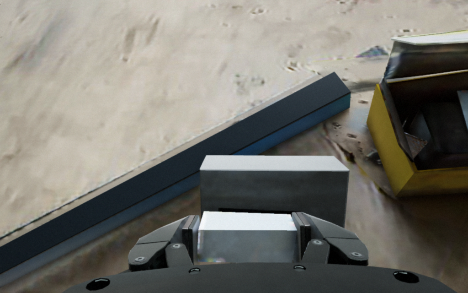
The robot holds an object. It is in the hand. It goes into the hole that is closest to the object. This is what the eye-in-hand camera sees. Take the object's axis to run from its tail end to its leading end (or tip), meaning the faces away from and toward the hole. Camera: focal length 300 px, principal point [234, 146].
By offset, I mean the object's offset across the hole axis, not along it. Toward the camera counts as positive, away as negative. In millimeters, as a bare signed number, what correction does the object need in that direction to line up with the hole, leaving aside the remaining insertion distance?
-9
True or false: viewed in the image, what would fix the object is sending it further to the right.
True
